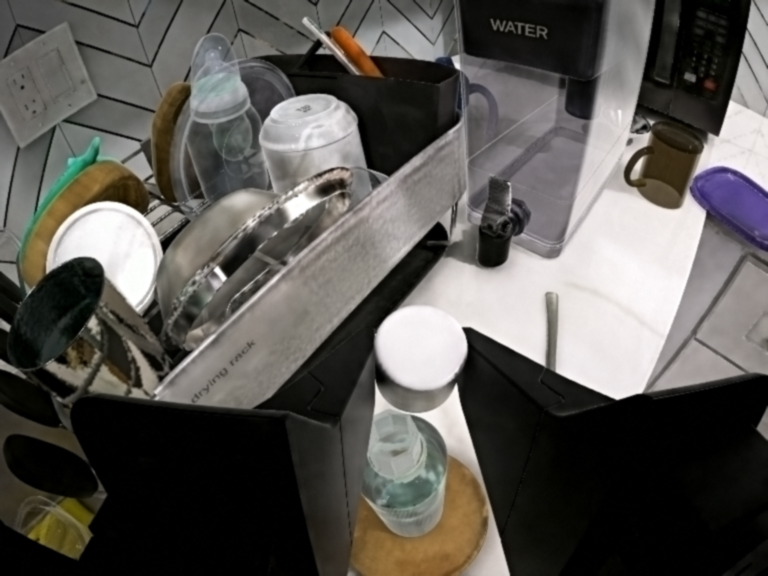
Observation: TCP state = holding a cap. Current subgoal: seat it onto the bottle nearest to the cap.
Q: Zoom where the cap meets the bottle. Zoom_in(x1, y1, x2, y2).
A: zoom_in(330, 220, 560, 450)
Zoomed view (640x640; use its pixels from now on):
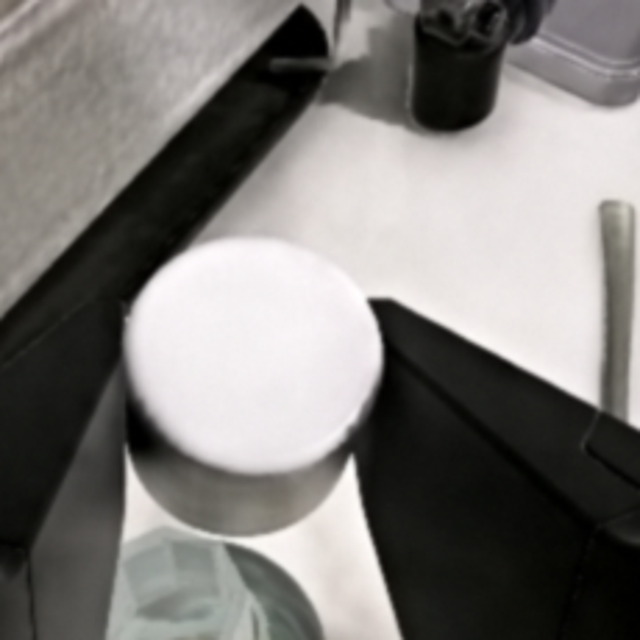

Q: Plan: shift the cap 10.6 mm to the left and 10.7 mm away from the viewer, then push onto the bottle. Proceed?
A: Not yet. That move goes the wrong way. Tilt the cap's back end 4 deg to the left and 11 deg away from the viewer, pivoting on its leading end. Shift the cap 10.6 mm to the left and 10.7 mm toward the viewer. Then slide it straight on.

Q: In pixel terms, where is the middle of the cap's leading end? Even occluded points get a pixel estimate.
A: (238, 429)

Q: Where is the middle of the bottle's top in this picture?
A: (167, 598)

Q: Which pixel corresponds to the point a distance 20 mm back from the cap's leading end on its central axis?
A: (253, 351)

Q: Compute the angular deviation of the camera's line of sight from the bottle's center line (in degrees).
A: 21 deg

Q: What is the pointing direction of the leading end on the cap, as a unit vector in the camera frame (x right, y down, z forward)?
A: [0.01, 0.53, 0.85]

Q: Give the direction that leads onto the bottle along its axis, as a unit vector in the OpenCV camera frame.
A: [0.11, 0.66, 0.74]

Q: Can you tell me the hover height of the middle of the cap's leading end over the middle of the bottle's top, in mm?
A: 16.1 mm

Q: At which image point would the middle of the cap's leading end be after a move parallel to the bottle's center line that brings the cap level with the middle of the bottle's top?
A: (245, 497)
